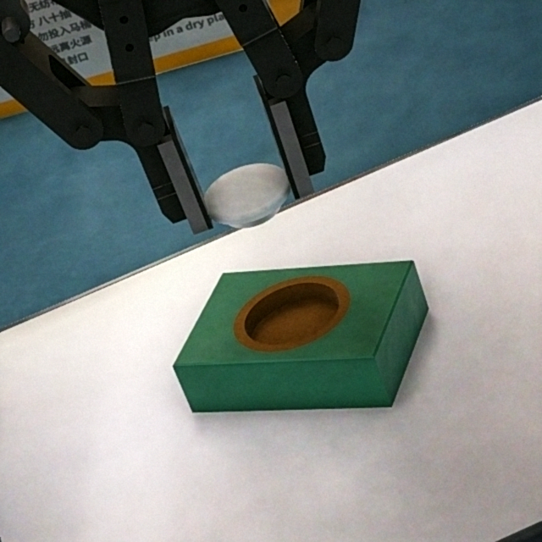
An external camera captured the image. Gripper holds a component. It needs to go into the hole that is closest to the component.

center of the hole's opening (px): (291, 312)
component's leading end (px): (252, 209)
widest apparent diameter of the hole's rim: 99 px
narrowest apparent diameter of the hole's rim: 54 px
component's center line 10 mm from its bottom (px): (244, 185)
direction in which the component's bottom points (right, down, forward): [0.28, 0.77, 0.58]
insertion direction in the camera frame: [0.30, 0.80, 0.53]
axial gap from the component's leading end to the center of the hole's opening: 33.4 mm
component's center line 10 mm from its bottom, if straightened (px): (243, 184)
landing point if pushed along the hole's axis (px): (283, 291)
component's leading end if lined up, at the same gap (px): (260, 230)
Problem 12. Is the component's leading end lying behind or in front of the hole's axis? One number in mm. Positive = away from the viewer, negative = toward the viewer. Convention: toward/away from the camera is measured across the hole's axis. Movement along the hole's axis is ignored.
14.2
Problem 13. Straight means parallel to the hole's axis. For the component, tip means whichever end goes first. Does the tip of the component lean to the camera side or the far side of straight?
It leans to the far side, by 3°.
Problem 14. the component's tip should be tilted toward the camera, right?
yes
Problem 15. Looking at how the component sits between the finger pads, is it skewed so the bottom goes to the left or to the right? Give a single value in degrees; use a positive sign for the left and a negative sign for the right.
0
